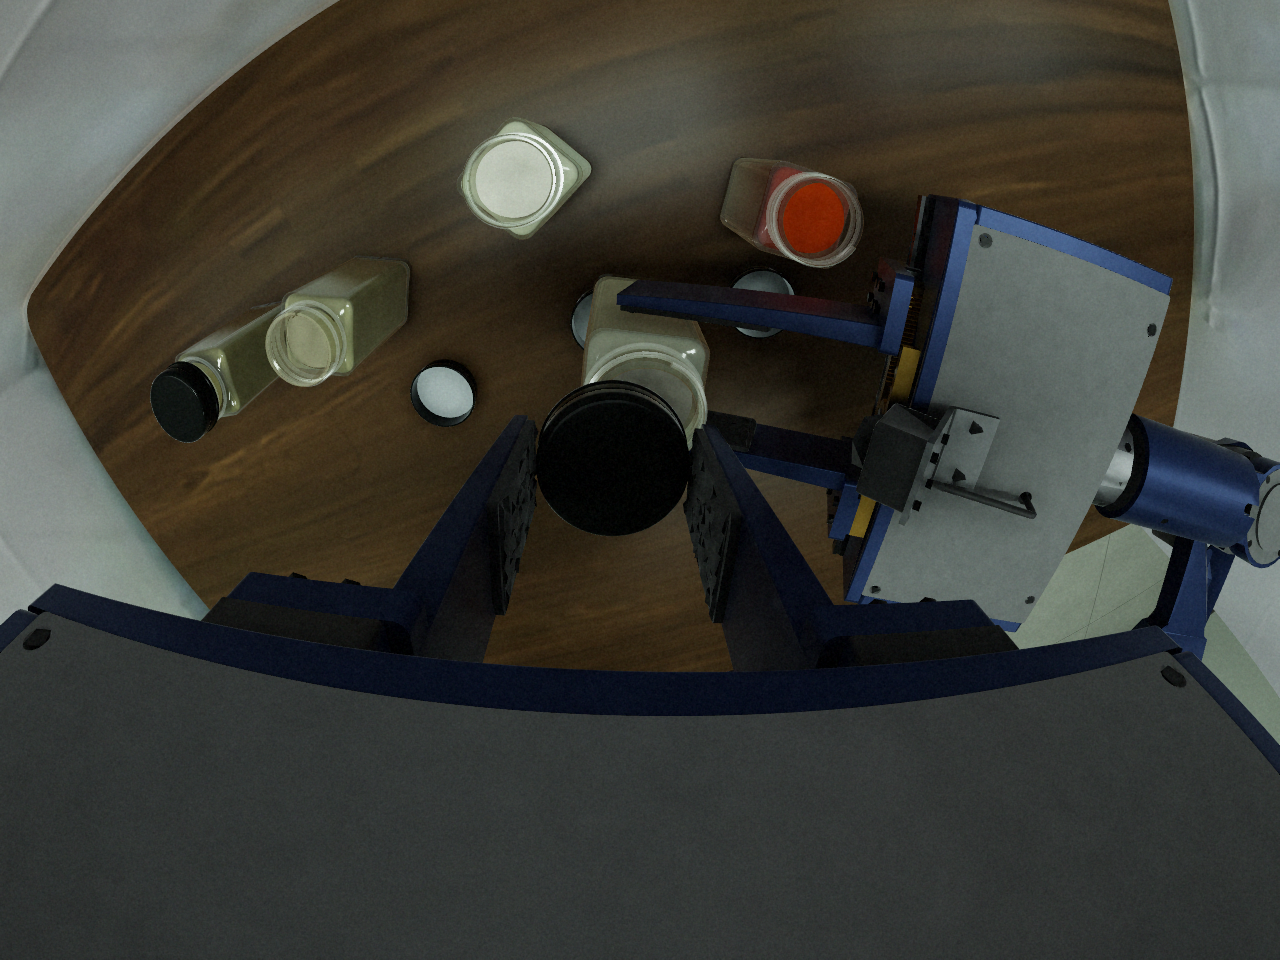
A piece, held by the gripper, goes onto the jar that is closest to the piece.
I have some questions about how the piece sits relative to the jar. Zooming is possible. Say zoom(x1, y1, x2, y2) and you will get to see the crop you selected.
zoom(440, 330, 720, 610)
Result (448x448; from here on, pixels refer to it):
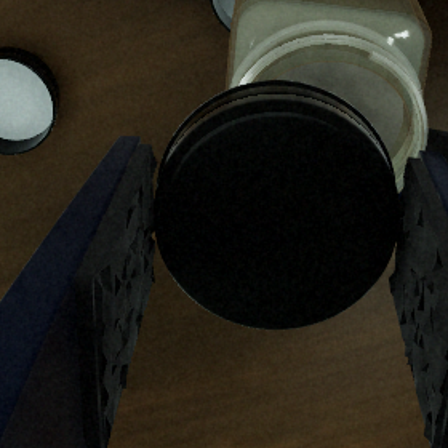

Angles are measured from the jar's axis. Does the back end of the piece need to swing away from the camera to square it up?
Yes

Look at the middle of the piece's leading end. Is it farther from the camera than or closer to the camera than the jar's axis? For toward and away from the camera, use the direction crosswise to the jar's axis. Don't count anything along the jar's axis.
farther

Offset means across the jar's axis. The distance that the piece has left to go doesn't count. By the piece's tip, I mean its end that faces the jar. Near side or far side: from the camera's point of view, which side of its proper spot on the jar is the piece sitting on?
Far side

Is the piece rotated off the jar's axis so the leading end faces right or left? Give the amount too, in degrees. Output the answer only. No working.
left, 1°

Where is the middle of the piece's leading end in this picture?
[276, 196]

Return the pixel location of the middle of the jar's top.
[328, 143]

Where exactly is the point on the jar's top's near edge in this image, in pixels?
[325, 51]

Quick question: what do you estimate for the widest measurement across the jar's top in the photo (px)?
194 px

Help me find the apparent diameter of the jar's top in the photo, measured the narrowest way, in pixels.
170 px

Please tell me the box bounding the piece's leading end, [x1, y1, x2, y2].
[157, 79, 395, 302]

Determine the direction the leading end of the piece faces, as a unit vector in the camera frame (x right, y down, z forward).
[-0.05, -0.39, 0.92]

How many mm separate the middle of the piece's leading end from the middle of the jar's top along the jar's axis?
13 mm

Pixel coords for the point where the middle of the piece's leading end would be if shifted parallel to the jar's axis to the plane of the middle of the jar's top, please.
[276, 161]
